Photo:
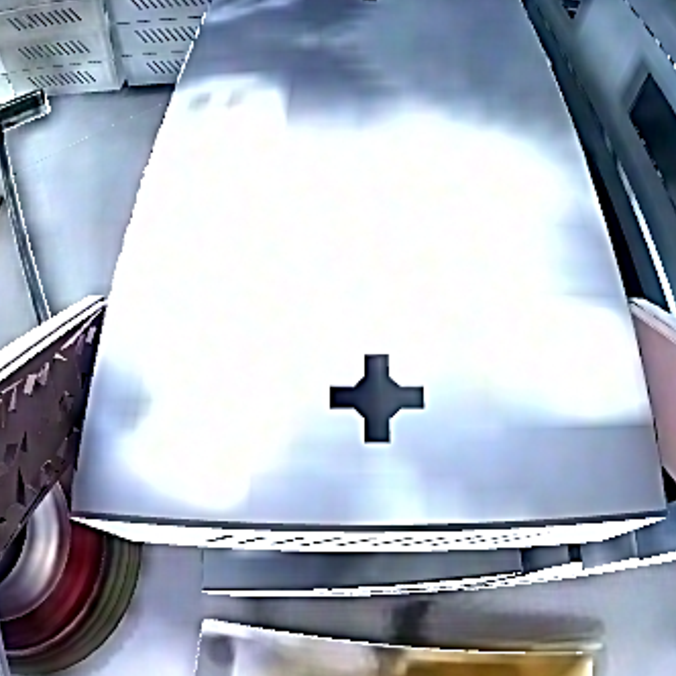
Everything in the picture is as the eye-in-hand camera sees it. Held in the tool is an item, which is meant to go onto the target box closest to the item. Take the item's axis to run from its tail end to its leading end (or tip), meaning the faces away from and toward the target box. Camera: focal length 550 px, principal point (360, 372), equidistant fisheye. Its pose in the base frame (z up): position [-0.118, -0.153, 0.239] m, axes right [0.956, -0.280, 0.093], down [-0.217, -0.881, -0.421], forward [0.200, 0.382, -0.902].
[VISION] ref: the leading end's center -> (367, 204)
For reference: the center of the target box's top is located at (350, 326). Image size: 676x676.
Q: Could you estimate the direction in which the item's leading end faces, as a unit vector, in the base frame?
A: [0.09, -0.01, -1.00]
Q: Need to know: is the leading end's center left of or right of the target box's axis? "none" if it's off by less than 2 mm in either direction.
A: none
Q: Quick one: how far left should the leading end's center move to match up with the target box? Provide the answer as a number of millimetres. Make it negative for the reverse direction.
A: -0.7
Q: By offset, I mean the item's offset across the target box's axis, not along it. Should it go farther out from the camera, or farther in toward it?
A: Farther in toward the camera, 4.6 mm.
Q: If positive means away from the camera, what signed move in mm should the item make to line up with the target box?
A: -4.6 mm
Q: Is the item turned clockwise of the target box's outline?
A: Yes.
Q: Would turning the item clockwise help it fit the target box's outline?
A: No.
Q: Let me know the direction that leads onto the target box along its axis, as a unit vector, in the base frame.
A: [0.00, 0.00, -1.00]
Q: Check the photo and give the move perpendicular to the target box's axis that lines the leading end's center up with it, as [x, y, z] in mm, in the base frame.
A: [-1.1, -4.5, 0.0]
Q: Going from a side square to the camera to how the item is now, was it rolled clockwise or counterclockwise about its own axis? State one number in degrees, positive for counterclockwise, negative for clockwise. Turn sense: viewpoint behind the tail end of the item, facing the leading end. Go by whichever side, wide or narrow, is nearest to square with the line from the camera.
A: 1
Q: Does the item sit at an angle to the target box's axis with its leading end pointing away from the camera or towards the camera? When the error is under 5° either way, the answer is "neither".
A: neither
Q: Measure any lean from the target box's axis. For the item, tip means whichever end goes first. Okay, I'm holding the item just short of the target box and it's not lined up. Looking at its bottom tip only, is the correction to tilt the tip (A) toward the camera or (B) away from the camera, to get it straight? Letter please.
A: A
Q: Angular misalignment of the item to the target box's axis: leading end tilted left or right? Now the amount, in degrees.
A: Right, 5°
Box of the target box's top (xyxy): [199, 153, 525, 592]
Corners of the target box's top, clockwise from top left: (226, 153), (450, 157), (525, 573), (199, 592)
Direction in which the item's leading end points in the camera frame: [0.00, 0.41, 0.91]
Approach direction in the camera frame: [-0.09, 0.42, 0.90]
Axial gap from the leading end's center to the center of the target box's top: 52.9 mm
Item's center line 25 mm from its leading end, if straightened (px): (379, 127)
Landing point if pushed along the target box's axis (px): (350, 313)
